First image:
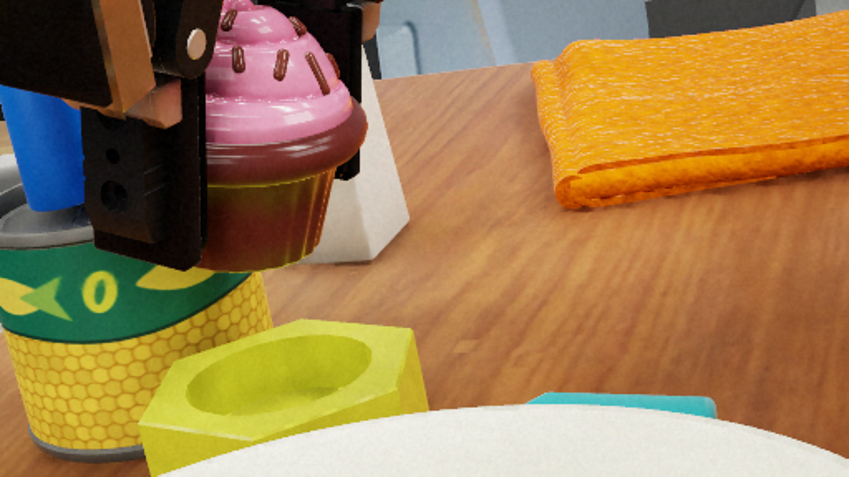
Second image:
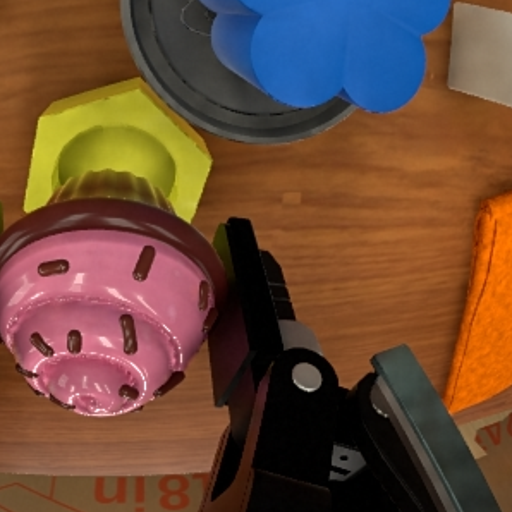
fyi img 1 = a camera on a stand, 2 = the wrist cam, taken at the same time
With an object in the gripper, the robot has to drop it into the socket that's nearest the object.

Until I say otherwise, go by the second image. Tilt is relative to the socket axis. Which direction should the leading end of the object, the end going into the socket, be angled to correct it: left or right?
right
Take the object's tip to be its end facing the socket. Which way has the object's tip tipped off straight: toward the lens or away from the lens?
Toward the lens, by 12.7°.
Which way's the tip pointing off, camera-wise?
Toward the camera.
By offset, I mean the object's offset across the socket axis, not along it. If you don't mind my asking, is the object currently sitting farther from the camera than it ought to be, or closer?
closer
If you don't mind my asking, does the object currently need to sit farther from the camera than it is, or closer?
farther
